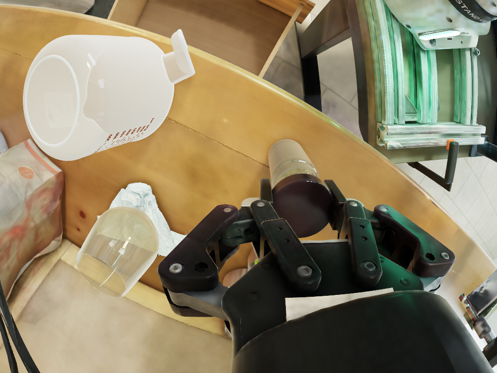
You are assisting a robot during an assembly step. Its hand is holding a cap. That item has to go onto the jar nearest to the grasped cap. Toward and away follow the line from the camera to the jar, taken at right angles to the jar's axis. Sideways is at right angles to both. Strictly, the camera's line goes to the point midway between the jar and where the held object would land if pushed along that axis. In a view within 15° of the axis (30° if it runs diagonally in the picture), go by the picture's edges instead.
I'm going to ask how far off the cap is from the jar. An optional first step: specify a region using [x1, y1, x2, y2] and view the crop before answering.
[240, 130, 340, 230]
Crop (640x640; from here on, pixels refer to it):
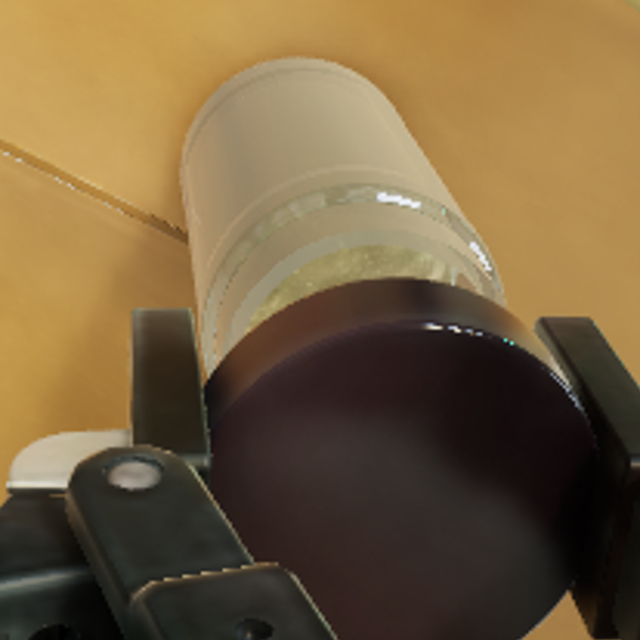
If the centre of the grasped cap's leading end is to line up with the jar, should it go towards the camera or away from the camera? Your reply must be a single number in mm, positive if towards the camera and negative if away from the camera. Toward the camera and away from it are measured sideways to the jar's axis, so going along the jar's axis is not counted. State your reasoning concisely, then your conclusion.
Leading end at (381, 465), jar at (370, 372)
Gap along the axis ≈ 27.1 mm
Pushed straight on, it lands at (346, 360)
Its miss has a component of 20.0 px towards the camera
Scale that way ≈ 7.12 px/mm
Offset = 20.0 / 7.12 = 2.8 mm
Final answer: -2.8
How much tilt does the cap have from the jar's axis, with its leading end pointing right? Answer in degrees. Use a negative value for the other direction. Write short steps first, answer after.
Leading end at (381, 465)
10 mm back along its center line: (396, 512)
If it were straight, that would be at (396, 512)
The difference has a component of 0.3 px left
At about 9.66 px/mm, that's 0.3 / 9.66 = 0.0 mm
Its back end leans asin(0.0 / 10) = 0° that way
Final answer: 0
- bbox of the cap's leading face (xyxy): [180, 275, 573, 630]
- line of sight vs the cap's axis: 31°
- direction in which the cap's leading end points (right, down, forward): [0.04, -0.42, 0.91]
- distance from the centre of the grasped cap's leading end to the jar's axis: 3.6 mm
